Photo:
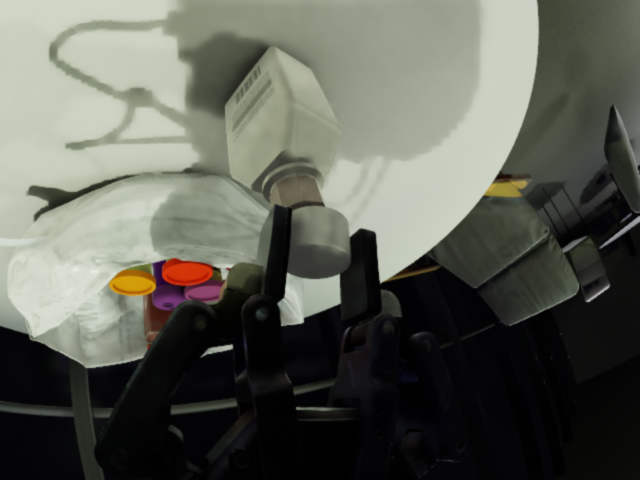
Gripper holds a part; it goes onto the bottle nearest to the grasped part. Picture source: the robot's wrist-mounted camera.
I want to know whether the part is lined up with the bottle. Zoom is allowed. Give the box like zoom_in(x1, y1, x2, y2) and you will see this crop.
zoom_in(260, 170, 370, 280)
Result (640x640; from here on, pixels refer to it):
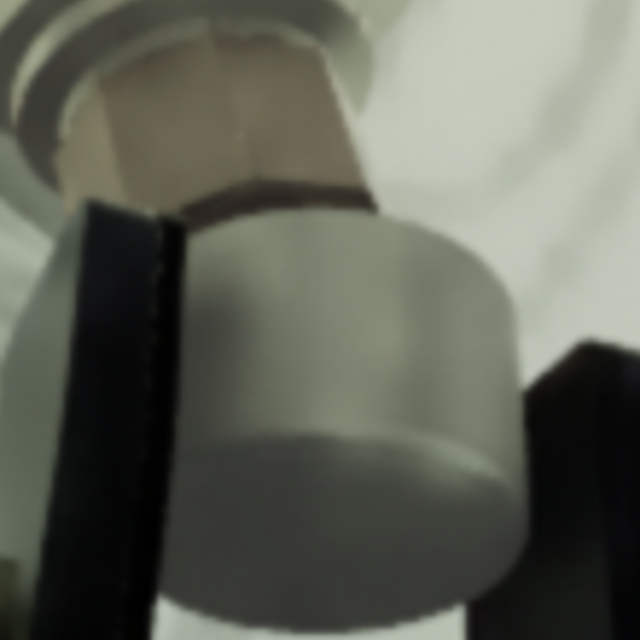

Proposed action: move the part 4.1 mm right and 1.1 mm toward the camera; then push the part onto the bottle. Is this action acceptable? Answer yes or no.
No. That move goes the wrong way. Tilt the part's rear end 14° right and 8° away from the camera, pivoting on its leading end. Move the part 4.1 mm left and 1.1 mm toward the camera. Then slide it straight on.
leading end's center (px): (319, 338)
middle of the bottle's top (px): (245, 278)
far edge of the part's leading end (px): (341, 446)
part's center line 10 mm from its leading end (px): (318, 449)
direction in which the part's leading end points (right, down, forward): [-0.01, -0.83, 0.56]
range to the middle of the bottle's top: 13.4 cm
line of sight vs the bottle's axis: 58°
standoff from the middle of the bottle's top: 6.3 mm
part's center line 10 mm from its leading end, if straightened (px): (353, 452)
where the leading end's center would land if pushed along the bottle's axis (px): (299, 270)
